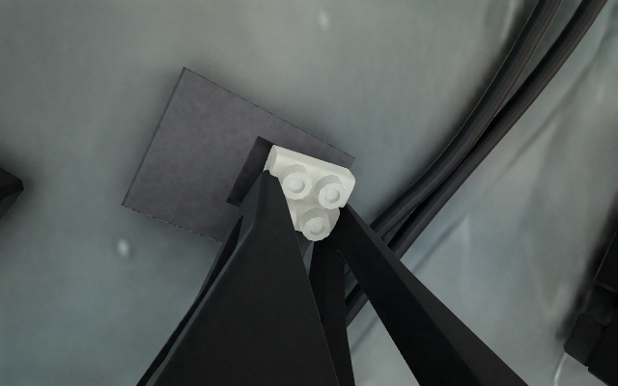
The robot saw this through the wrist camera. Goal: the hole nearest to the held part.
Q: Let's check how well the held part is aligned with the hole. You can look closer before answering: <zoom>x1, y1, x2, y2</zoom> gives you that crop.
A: <zoom>140, 60, 390, 310</zoom>
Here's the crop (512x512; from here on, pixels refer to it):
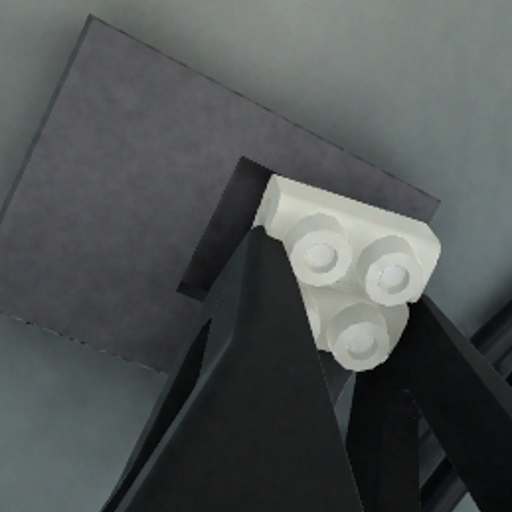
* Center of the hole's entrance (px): (284, 258)
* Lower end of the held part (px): (324, 257)
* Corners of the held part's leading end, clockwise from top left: (272, 170), (421, 219), (368, 331), (226, 295)
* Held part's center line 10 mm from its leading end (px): (336, 288)
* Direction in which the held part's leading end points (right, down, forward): [-0.19, -0.45, 0.87]
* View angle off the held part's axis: 27.5°
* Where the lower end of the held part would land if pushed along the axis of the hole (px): (319, 252)
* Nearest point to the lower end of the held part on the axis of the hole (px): (288, 263)
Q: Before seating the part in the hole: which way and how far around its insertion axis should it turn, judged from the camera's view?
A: clockwise 8.3°
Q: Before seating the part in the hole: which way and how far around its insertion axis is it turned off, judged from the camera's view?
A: counterclockwise 8.3°
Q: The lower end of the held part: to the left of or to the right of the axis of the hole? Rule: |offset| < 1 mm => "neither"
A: Right
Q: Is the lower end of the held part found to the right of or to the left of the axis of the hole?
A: Right
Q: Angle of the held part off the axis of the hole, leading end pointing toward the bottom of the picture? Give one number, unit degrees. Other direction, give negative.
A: -13.0
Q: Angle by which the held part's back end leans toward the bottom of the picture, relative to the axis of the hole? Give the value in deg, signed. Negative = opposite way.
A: 13.0
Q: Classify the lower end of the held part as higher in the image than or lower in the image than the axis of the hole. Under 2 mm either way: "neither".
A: neither
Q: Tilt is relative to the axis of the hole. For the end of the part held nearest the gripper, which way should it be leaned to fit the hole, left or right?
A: right
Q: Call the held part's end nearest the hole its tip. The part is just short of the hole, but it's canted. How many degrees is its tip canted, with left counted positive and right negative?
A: -3.3°
